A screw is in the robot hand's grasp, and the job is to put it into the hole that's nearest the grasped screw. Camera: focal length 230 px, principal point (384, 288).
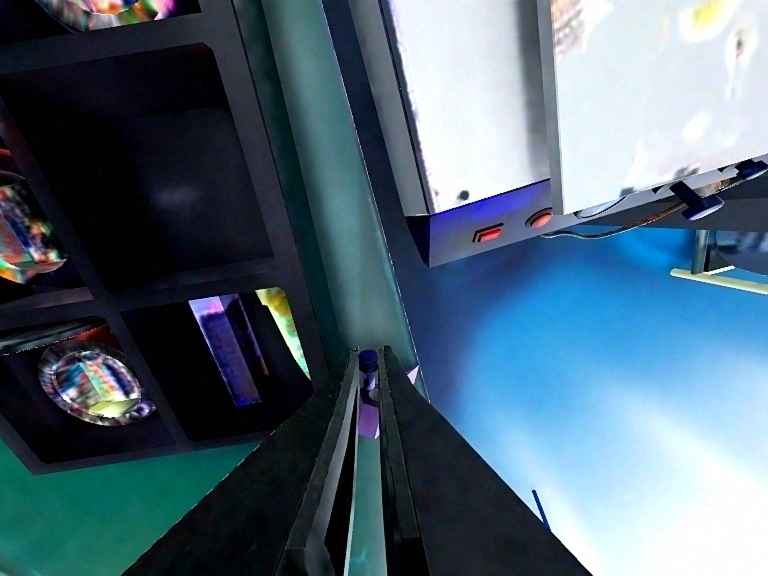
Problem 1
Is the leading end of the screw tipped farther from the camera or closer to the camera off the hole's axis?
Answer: farther
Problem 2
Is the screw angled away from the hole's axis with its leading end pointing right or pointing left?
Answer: right
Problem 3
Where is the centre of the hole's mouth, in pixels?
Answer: (376, 394)
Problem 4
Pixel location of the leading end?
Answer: (369, 386)
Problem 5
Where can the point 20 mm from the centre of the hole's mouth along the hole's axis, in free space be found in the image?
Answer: (384, 355)
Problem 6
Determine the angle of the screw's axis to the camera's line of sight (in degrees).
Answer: 45°
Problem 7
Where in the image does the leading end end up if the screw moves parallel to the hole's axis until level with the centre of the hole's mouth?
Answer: (368, 390)
